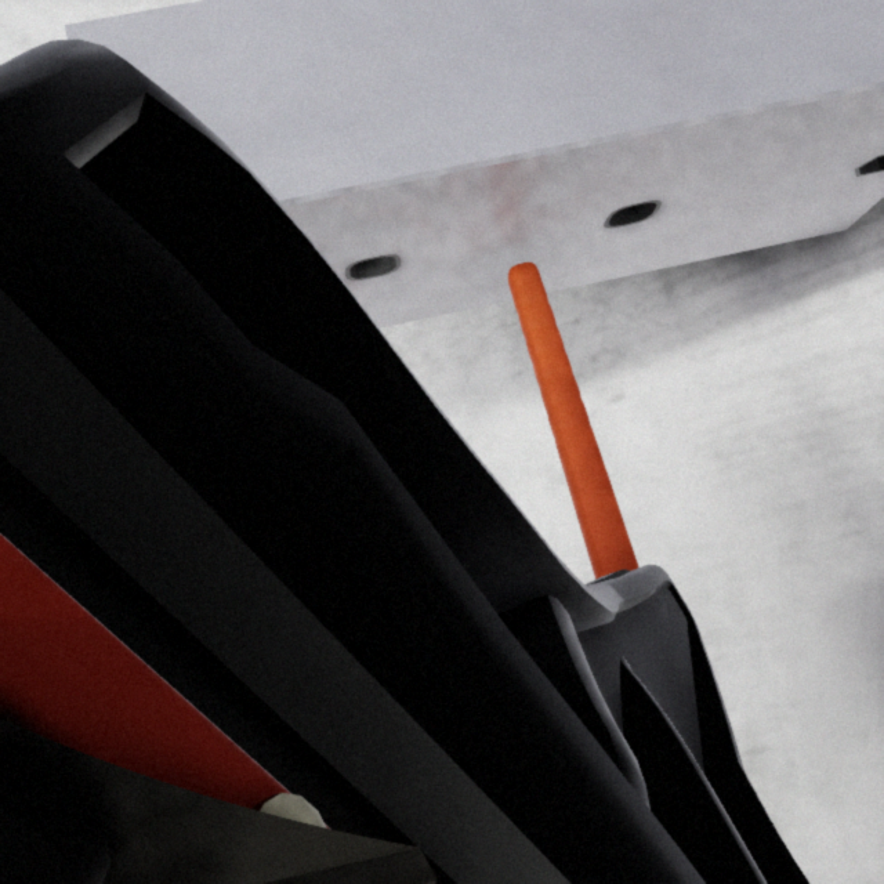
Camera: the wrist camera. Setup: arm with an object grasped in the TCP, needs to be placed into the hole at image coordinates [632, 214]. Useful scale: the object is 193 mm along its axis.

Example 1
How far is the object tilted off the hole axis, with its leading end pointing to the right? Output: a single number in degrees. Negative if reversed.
-3
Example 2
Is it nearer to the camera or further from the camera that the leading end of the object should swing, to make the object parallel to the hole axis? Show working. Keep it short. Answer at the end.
If it were straight, the object would be seen about 72° from end-on
It's seen about 65° from end-on
Its tail end leans 72 - 65 = 7° nearer to the camera, so its leading end points further from the camera
=> nearer
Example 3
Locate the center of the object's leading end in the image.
[520, 268]
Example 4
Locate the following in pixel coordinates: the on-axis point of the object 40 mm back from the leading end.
[598, 513]
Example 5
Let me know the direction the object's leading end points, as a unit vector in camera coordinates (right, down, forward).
[-0.25, -0.92, 0.29]
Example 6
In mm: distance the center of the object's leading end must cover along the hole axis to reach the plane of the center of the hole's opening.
4.4 mm
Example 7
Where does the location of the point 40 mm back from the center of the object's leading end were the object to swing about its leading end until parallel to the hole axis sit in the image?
[586, 521]
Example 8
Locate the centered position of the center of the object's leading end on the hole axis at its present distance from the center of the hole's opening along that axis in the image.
[639, 241]
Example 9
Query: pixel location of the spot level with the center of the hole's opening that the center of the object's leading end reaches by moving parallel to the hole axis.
[513, 241]
